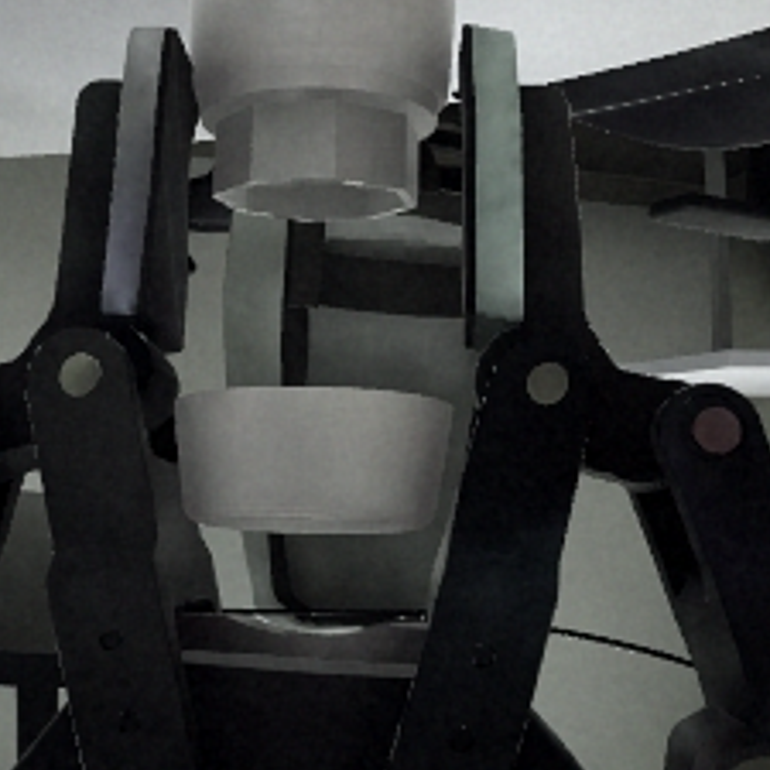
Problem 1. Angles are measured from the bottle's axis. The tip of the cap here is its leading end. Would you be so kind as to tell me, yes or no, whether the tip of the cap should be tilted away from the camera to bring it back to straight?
No

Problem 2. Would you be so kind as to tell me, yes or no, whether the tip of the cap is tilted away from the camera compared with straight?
Yes

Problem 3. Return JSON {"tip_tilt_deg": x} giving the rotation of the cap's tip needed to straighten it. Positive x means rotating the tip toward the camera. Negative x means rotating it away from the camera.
{"tip_tilt_deg": 7.0}

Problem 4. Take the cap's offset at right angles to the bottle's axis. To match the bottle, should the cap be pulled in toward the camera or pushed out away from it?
Pushed out

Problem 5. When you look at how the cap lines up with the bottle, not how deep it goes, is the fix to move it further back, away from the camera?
Yes
